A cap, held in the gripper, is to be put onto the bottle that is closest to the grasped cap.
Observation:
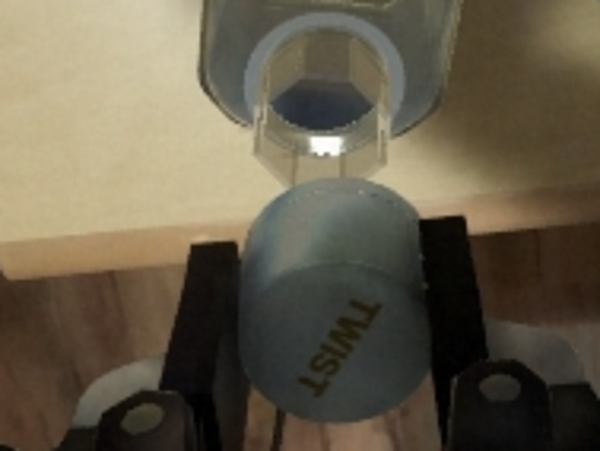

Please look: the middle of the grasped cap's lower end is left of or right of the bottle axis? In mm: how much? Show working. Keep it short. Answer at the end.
Leading end at x=337, y=261, bottle at x=321, y=135
Gap along the axis ≈ 23.4 mm
Pushed straight on, it lands at x=339, y=186
Its miss has a component of 19.8 px right
Scale that way ≈ 5.45 px/mm
Offset = 19.8 / 5.45 = 3.6 mm
Answer: 3.6 mm right

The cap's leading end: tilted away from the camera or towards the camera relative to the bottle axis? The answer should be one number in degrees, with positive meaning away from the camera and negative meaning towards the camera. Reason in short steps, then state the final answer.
Leading end at x=337, y=261
20 mm back along its center line: x=336, y=340
If it were straight, that would be at x=335, y=341
The difference has a component of 1.4 px towards the camera
At about 5.6 px/mm, that's 1.4 / 5.6 = 0.2 mm
Its back end leans asin(0.2 / 20) = 1° that way, so its leading end points away from the camera
Answer: 1

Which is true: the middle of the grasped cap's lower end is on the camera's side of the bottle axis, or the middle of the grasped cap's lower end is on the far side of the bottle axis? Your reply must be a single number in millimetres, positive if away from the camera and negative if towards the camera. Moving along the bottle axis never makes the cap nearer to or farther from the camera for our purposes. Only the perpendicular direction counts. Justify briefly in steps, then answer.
Leading end at x=337, y=261, bottle at x=321, y=135
Gap along the axis ≈ 23.4 mm
Pushed straight on, it lands at x=339, y=186
Its miss has a component of 49.6 px away from the camera
Scale that way ≈ 4.8 px/mm
Offset = 49.6 / 4.8 = 10.3 mm
Answer: 10.3

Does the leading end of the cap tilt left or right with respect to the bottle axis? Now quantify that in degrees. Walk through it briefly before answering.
Leading end at x=337, y=261
20 mm back along its center line: x=336, y=340
If it were straight, that would be at x=335, y=341
The difference has a component of 0.5 px right
At about 6.78 px/mm, that's 0.5 / 6.78 = 0.1 mm
Its back end leans asin(0.1 / 20) = 0° that way
Answer: 0°
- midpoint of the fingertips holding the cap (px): x=337, y=279
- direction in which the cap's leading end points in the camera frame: [0.01, -0.32, 0.95]
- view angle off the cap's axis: 34°
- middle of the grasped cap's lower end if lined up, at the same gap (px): x=317, y=206
